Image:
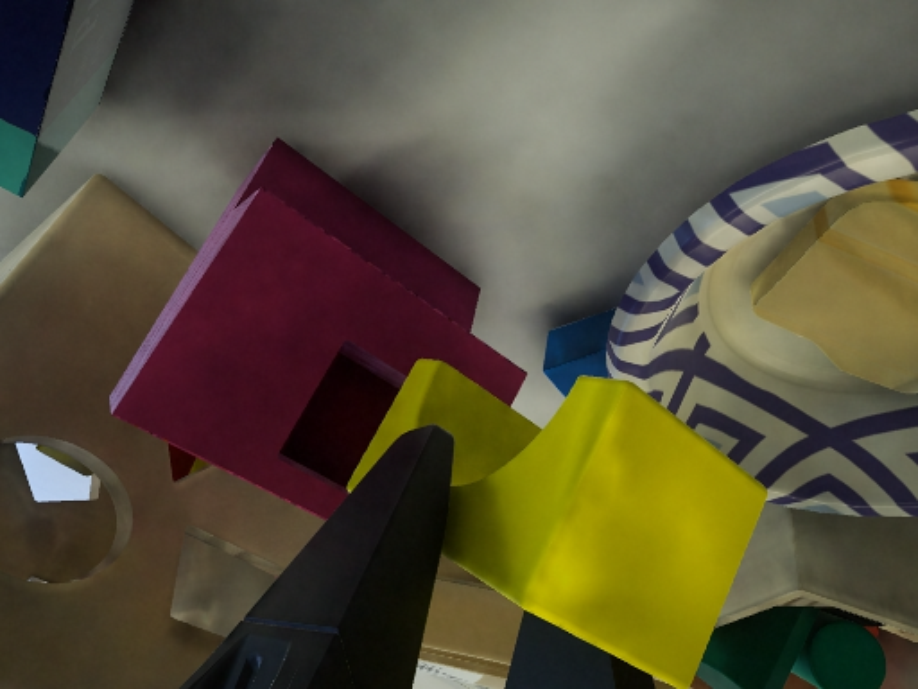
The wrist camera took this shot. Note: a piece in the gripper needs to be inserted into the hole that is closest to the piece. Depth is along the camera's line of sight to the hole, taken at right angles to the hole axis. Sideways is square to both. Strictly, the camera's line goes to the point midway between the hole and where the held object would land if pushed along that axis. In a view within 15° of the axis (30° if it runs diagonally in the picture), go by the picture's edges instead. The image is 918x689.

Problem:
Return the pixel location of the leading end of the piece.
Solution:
(439, 456)
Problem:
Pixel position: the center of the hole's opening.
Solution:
(369, 429)
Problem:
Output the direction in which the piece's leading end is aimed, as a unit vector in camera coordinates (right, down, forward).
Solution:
[-0.47, -0.03, 0.88]
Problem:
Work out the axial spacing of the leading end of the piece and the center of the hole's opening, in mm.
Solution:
26.9
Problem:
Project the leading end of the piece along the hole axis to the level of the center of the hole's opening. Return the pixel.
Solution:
(388, 436)
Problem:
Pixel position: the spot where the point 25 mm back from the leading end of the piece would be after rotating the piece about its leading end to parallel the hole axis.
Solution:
(506, 483)
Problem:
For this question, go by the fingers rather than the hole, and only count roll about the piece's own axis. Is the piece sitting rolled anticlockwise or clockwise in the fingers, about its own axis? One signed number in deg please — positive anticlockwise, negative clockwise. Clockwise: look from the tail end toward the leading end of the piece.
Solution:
0
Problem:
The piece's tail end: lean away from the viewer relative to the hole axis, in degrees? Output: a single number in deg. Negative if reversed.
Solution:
0
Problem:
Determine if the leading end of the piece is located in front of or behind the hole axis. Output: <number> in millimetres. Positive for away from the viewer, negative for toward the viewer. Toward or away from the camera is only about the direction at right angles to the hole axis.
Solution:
5.2
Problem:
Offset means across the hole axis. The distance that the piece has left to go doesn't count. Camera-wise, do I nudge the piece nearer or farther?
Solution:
nearer
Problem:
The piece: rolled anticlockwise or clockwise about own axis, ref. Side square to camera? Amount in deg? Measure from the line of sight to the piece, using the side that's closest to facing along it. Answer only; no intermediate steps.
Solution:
9° clockwise
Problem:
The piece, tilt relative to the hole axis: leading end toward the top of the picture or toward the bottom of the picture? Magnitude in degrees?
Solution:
0°
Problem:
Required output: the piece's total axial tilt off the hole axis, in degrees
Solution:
1
